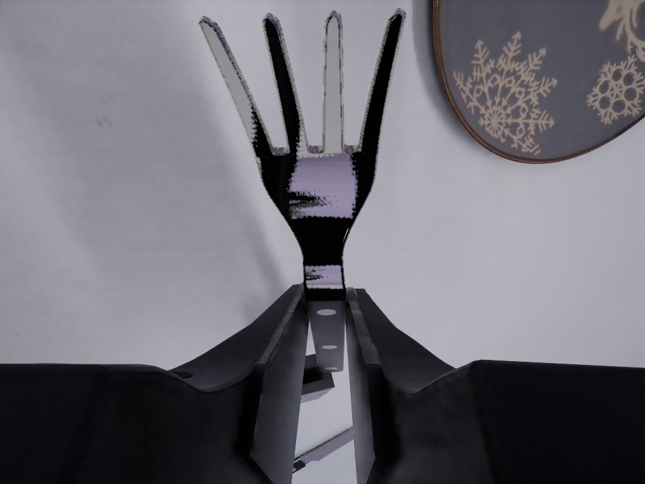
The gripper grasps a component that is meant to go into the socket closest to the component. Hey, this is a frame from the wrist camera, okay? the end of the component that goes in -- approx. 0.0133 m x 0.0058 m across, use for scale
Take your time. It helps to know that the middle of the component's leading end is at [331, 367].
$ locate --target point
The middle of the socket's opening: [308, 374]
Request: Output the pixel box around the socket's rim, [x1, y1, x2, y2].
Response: [291, 362, 324, 386]

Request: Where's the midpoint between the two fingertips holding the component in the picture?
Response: [326, 283]

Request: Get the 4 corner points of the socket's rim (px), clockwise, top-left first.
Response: [291, 369], [320, 362], [324, 379], [295, 386]

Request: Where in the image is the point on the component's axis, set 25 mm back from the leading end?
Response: [330, 357]

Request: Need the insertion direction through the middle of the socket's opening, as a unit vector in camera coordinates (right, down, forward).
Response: [-0.18, 0.44, 0.88]

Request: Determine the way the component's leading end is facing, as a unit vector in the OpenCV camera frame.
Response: [0.03, 0.46, 0.89]

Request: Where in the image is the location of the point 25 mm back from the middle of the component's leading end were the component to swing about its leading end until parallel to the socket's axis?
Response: [341, 358]

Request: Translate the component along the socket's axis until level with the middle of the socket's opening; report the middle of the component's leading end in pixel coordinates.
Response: [326, 371]

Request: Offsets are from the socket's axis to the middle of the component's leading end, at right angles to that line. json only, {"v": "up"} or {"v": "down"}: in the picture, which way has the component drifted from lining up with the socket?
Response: {"v": "up"}

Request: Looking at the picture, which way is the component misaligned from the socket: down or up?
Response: Up

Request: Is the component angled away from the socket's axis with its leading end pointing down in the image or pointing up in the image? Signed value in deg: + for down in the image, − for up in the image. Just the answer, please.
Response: 0

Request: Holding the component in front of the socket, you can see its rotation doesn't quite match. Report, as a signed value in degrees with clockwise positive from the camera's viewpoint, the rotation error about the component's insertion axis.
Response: +14 degrees

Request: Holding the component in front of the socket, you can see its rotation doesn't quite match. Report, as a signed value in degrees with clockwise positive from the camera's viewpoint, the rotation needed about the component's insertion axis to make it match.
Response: -14 degrees
